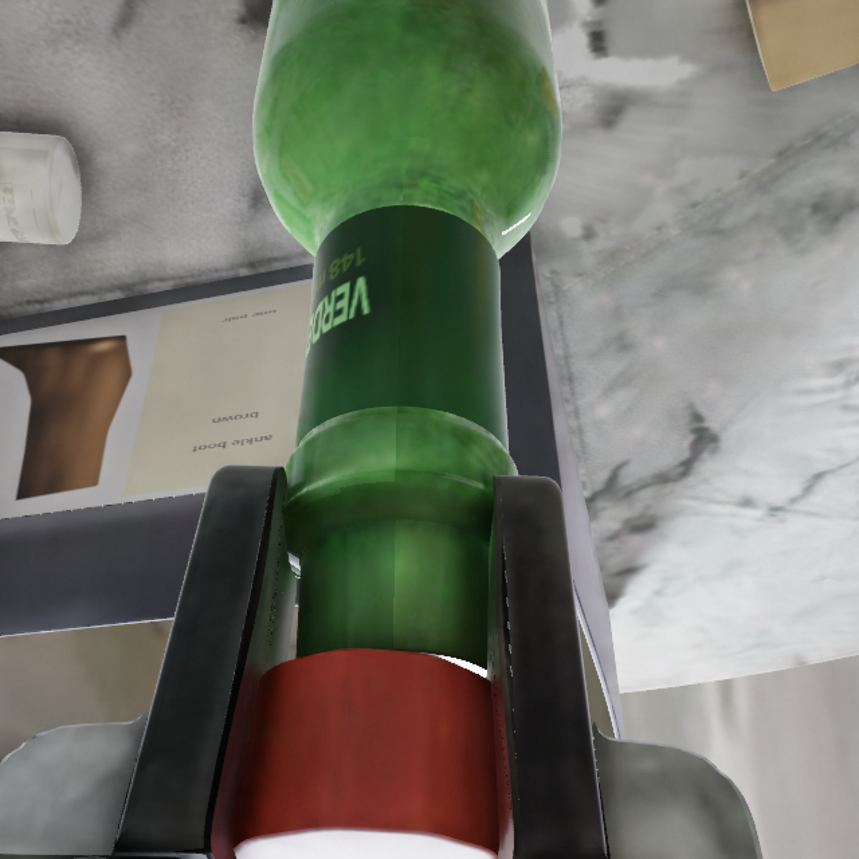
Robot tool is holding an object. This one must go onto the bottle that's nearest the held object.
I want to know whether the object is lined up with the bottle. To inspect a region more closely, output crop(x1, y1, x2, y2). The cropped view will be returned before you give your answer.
crop(200, 409, 650, 859)
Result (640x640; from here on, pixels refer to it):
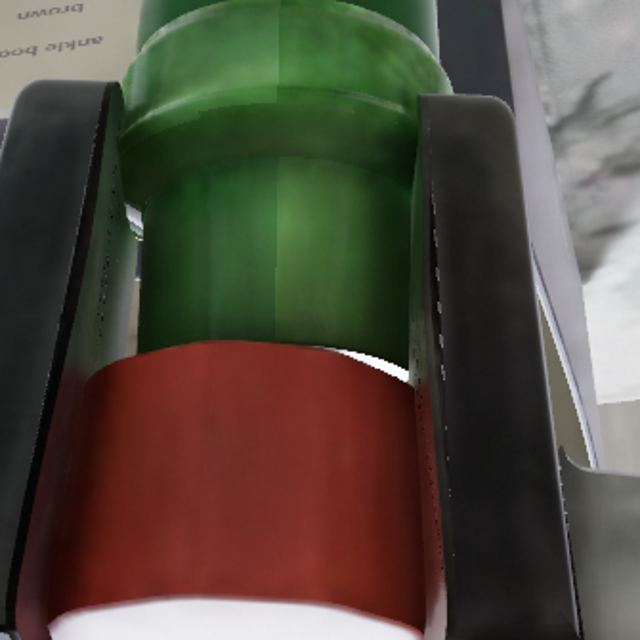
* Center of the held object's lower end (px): (251,417)
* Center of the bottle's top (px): (280,396)
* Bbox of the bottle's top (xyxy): [134, 343, 427, 440]
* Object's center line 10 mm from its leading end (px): (242,575)
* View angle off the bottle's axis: 71.8°
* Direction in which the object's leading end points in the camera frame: [0.01, -0.76, 0.65]
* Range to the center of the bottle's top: 9.0 cm
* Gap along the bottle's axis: 2 mm
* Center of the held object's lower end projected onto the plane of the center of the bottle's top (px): (252,381)

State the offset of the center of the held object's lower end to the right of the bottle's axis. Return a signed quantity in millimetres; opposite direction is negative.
-2

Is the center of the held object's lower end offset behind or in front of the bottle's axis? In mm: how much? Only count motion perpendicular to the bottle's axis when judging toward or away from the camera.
3 mm in front

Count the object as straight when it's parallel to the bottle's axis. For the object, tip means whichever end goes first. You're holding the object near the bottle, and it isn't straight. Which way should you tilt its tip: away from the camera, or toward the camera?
toward

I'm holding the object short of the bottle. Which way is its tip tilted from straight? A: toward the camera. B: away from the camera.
B
